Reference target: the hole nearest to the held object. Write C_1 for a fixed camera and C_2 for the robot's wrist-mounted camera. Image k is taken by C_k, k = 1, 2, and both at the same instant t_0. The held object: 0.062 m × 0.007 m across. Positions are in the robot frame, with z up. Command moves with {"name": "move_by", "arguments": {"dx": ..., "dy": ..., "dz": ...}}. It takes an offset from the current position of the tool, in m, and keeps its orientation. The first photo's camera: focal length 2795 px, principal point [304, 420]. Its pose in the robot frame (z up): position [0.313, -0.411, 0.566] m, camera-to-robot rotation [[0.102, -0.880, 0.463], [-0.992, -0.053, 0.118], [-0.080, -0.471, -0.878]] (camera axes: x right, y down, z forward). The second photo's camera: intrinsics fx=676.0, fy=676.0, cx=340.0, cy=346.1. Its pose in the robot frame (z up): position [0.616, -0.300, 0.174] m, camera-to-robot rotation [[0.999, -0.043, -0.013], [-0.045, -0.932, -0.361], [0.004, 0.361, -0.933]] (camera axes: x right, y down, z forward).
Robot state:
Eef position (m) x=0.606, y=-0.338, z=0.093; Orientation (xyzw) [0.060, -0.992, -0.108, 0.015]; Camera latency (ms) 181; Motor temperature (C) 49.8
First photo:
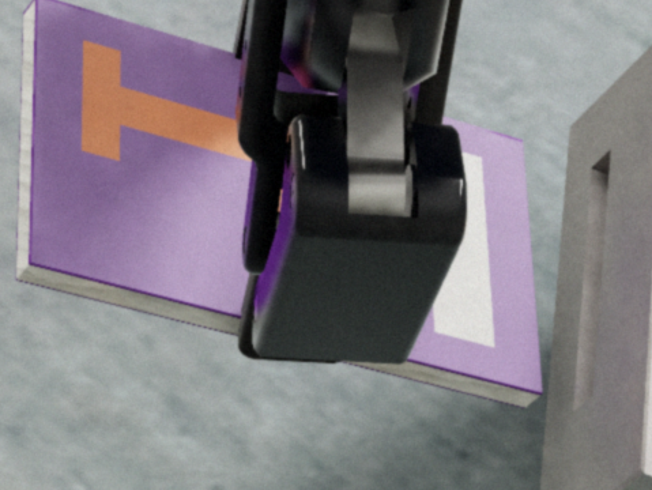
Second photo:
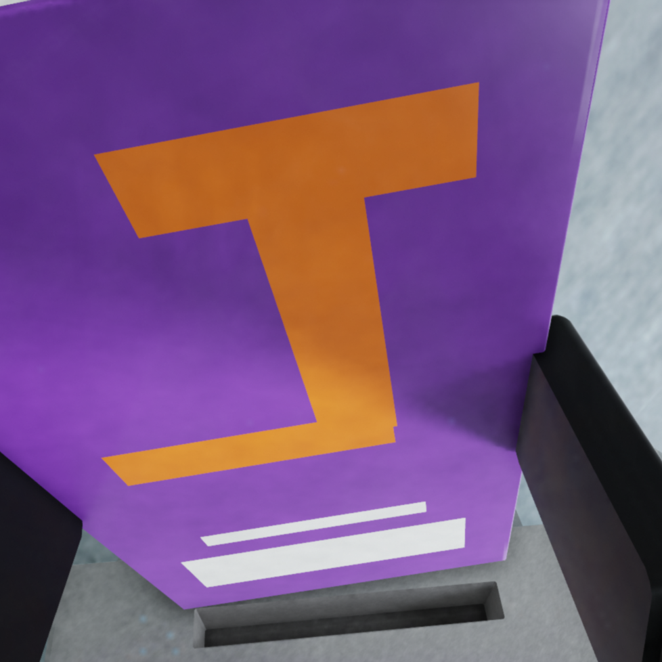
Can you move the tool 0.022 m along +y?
{"name": "move_by", "arguments": {"dx": 0.000, "dy": 0.022, "dz": 0.000}}
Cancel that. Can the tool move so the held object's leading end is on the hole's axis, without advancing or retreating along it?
{"name": "move_by", "arguments": {"dx": 0.002, "dy": -0.002, "dz": 0.004}}
